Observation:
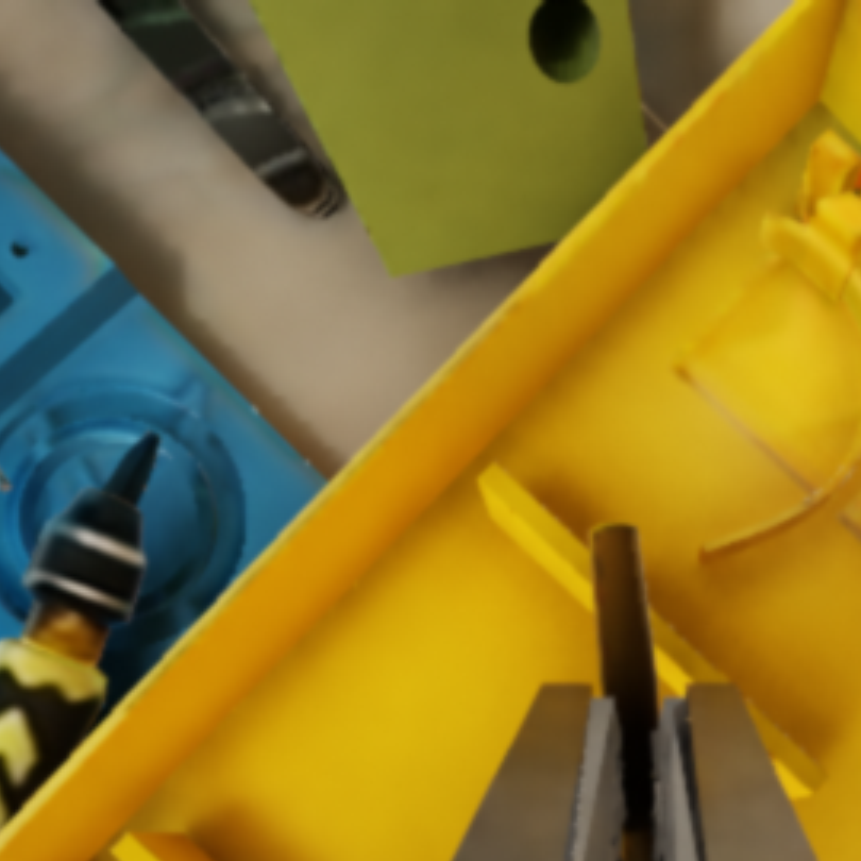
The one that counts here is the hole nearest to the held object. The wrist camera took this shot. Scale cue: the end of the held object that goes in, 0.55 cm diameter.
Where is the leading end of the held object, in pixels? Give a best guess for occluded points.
[612, 526]
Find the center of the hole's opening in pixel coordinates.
[565, 40]
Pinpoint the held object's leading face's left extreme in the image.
[587, 529]
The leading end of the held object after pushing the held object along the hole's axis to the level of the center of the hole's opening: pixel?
[559, 8]
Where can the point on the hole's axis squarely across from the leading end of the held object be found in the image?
[616, 545]
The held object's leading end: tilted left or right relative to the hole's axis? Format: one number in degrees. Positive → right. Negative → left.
0
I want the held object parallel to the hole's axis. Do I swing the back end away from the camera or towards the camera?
Towards
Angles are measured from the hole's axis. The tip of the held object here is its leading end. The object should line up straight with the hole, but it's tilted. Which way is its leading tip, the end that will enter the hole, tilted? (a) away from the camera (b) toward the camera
b
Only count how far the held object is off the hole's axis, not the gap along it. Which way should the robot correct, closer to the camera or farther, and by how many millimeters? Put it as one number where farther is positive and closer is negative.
+3.0 mm
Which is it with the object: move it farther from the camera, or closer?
Move it farther from the camera, 3.0 mm.
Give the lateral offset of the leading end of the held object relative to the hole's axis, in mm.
3.0 mm
